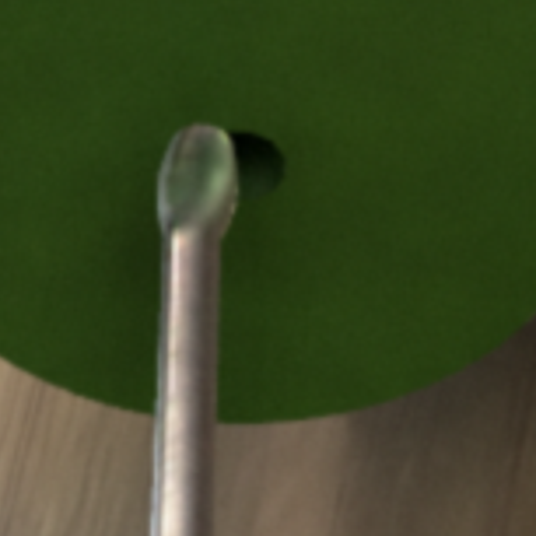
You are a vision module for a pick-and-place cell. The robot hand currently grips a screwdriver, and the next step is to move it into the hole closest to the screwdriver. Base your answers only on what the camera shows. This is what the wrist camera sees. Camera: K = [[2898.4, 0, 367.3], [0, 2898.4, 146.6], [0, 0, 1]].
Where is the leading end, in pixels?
(200, 142)
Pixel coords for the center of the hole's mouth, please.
(238, 166)
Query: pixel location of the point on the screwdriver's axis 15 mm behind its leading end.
(190, 370)
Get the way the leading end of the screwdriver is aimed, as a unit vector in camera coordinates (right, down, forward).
[0.00, -0.75, 0.66]
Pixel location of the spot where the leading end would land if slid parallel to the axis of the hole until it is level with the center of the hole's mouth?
(201, 130)
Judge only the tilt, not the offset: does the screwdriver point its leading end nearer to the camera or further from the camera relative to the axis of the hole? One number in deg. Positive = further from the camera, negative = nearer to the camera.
-8
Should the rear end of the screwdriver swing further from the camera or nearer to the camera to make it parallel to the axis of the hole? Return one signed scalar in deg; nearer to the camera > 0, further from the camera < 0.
8
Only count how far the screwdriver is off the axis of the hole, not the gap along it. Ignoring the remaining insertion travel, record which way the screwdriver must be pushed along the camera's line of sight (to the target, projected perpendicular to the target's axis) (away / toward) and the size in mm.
Away, 2.5 mm
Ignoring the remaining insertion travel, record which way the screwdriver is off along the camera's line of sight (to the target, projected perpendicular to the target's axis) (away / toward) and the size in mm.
Toward, 2.5 mm
